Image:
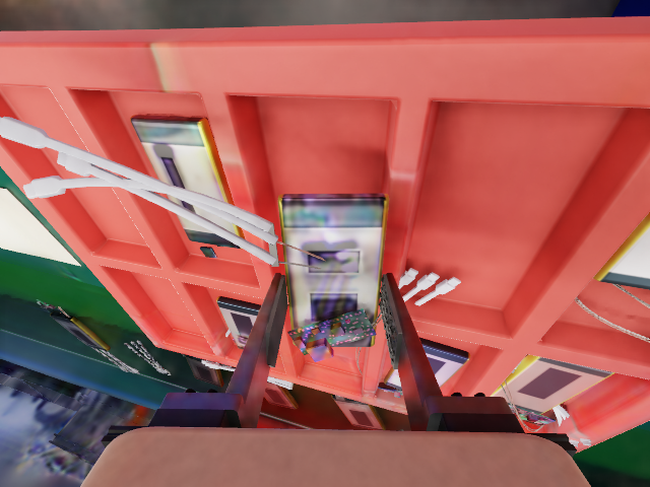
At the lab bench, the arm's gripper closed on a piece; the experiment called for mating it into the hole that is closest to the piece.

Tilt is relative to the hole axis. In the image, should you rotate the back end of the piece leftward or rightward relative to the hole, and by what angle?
Leftward, 9.7°
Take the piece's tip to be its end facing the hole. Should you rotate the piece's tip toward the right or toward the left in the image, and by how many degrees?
Toward the right, 9.7°
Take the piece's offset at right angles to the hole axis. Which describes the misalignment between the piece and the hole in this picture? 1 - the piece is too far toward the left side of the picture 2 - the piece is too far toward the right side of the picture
2
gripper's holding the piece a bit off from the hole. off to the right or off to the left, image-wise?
to the right
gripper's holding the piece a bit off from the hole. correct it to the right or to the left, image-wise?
to the left
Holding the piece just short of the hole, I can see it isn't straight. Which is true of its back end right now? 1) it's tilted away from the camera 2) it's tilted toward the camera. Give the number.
2
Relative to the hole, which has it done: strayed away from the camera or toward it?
away
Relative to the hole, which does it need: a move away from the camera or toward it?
toward
